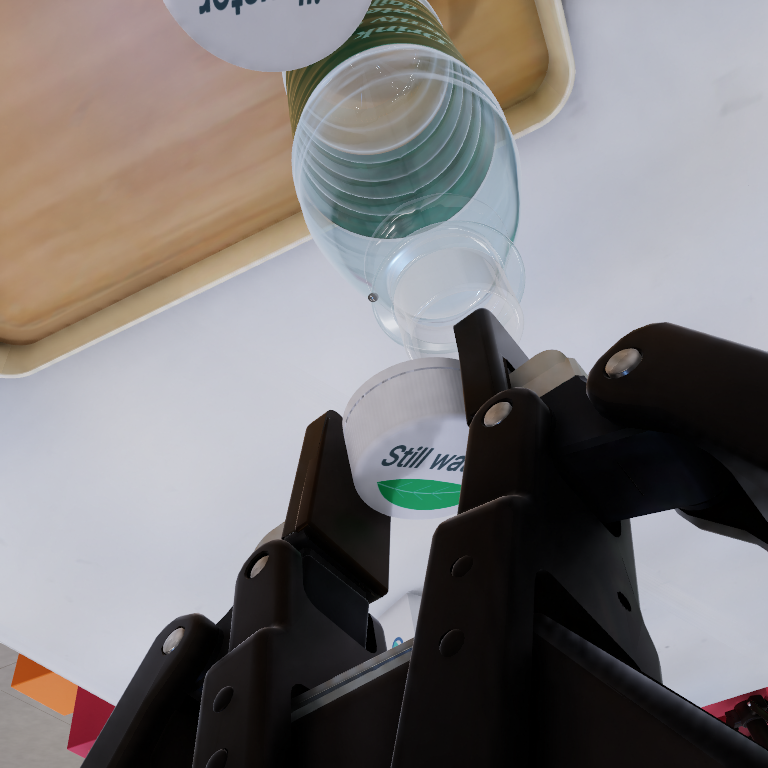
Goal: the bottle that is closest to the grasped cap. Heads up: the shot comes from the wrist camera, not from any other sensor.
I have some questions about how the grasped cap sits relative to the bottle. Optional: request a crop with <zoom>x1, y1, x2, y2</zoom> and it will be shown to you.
<zoom>180, 110, 560, 490</zoom>
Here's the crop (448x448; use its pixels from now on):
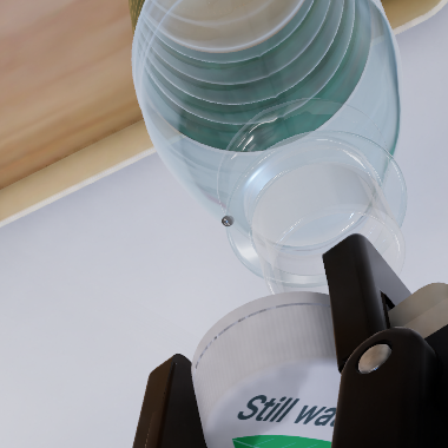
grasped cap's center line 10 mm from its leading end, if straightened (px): [295, 401]
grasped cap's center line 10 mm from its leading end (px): [295, 403]
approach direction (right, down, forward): [-0.14, -0.66, 0.74]
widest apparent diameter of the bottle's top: 148 px
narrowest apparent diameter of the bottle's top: 111 px
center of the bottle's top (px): [336, 266]

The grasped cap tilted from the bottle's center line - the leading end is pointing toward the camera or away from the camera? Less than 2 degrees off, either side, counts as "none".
toward

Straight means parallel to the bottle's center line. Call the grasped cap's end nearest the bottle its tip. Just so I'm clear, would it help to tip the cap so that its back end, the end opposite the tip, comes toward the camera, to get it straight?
Yes
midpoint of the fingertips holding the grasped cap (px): [281, 338]
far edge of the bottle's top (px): [349, 317]
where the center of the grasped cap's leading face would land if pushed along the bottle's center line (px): [275, 323]

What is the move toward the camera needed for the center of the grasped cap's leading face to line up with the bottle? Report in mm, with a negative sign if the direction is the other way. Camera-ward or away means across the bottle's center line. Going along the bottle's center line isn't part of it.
9

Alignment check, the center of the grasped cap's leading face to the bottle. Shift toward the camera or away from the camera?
toward
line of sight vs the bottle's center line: 41 degrees
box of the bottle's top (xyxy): [264, 205, 407, 320]
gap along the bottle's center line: 10 mm
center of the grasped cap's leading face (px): [284, 359]
